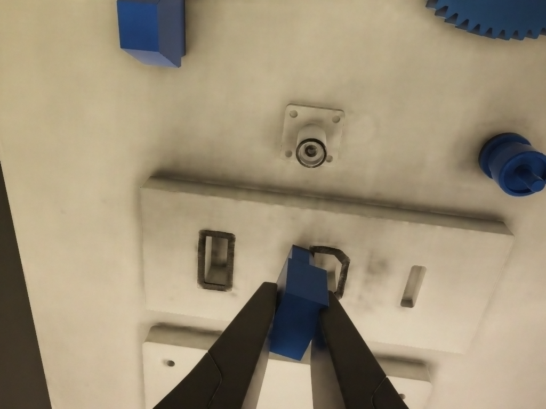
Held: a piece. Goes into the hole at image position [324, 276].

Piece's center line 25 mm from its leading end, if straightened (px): [292, 324]
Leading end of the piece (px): [296, 270]
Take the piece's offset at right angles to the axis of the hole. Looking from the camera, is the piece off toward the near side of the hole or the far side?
Near side
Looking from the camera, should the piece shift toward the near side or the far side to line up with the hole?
Far side
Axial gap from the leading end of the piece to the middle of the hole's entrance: 0.003 m
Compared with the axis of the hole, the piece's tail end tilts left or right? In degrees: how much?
Right, 1°
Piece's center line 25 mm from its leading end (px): [293, 324]
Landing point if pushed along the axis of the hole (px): [296, 263]
